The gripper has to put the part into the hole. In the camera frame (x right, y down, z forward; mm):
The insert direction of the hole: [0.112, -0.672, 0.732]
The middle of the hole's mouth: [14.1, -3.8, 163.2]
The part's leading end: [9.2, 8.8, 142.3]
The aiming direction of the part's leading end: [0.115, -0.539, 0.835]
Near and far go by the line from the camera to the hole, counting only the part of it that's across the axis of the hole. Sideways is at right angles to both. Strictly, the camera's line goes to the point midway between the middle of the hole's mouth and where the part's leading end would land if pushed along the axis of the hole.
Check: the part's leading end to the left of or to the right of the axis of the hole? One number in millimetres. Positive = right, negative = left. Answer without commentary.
-2.2
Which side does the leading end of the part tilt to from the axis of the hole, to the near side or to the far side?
Far side
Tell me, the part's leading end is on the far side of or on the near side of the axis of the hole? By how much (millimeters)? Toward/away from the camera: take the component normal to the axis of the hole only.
Near side, 4.8 mm
